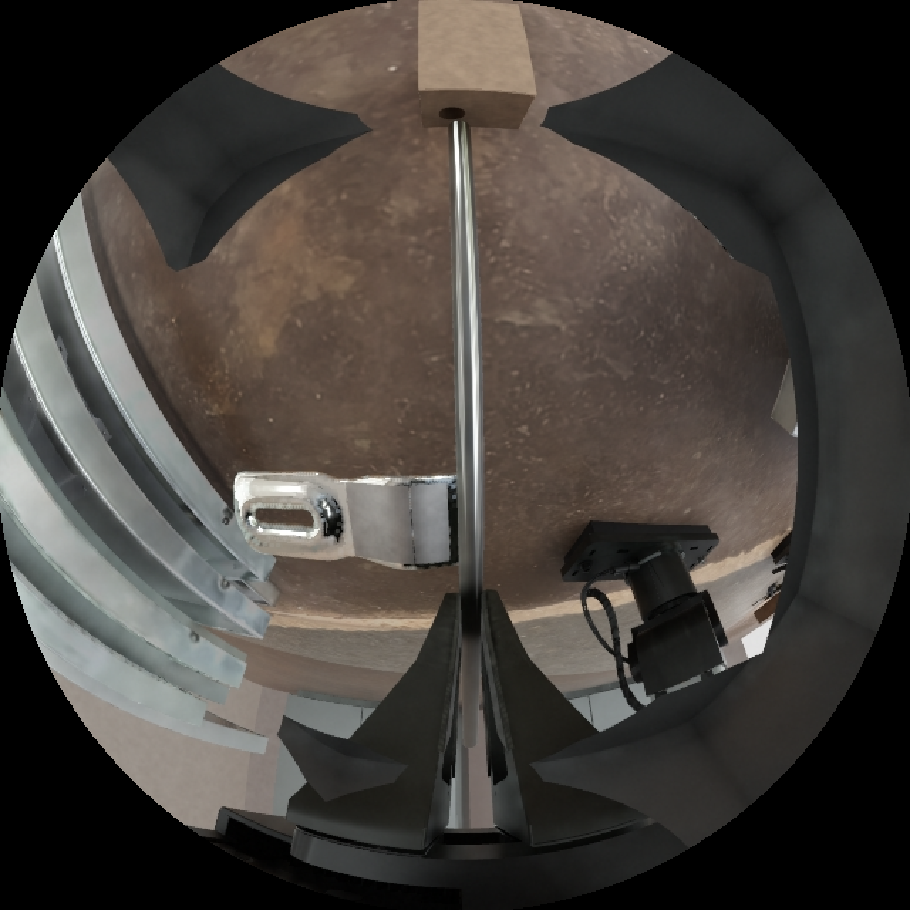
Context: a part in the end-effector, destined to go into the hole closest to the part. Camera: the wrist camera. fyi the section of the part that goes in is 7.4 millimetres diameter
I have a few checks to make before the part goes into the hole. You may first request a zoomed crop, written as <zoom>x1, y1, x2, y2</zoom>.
<zoom>380, 50, 530, 200</zoom>
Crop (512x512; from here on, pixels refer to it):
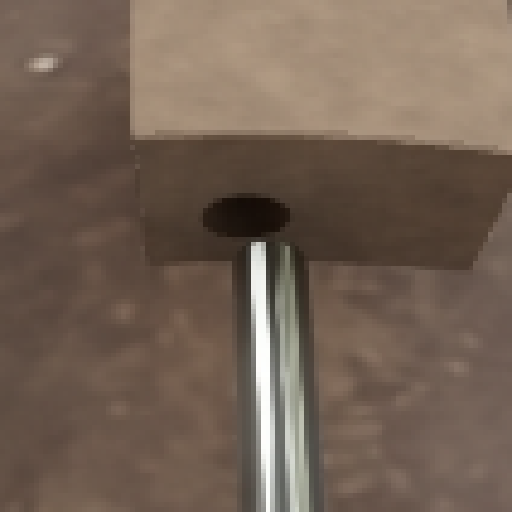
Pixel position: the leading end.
(269, 257)
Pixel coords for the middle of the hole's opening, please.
(245, 217)
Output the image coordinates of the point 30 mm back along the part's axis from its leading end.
(279, 460)
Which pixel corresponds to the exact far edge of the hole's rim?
(247, 238)
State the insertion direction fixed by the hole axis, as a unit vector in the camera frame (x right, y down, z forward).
[-0.03, -0.90, -0.44]
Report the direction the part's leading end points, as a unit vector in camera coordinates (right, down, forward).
[-0.03, -0.98, -0.19]
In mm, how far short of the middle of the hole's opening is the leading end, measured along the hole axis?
4.9 mm
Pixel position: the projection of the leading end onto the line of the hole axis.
(247, 251)
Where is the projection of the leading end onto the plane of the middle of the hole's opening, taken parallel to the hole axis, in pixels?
(267, 223)
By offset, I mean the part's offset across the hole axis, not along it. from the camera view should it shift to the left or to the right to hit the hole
to the left
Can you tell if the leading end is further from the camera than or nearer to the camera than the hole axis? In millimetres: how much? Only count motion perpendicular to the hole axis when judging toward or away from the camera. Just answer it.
Further, 1.5 mm
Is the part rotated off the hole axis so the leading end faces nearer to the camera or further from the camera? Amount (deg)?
Further, 15°
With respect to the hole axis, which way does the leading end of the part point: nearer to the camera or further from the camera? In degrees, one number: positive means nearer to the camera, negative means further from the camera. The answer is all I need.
-15
